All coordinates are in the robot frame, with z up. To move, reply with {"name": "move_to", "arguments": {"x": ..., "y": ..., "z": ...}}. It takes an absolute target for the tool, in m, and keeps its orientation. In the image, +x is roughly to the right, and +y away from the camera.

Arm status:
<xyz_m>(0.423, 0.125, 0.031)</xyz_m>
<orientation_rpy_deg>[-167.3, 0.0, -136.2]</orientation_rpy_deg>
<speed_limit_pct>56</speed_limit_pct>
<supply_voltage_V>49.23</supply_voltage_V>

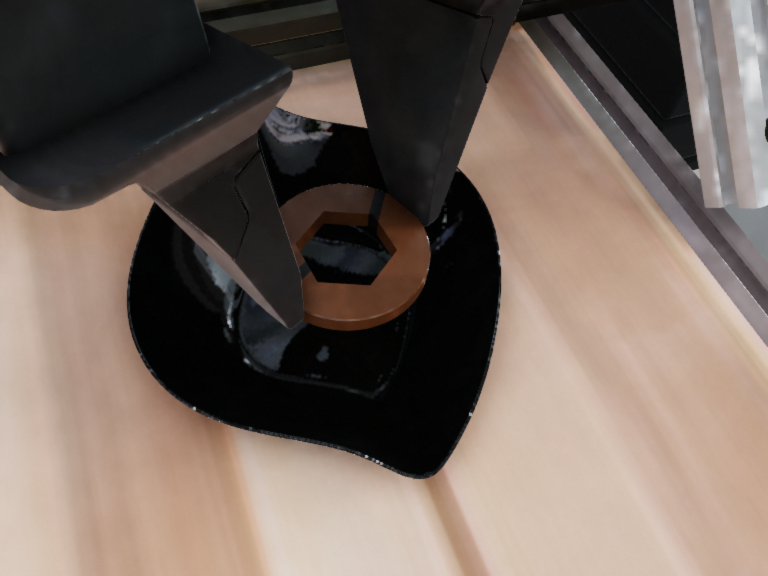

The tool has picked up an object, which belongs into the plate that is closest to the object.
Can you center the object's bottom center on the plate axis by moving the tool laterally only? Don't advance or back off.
{"name": "move_to", "arguments": {"x": 0.417, "y": 0.130, "z": 0.031}}
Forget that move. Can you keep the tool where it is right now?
{"name": "move_to", "arguments": {"x": 0.423, "y": 0.125, "z": 0.031}}
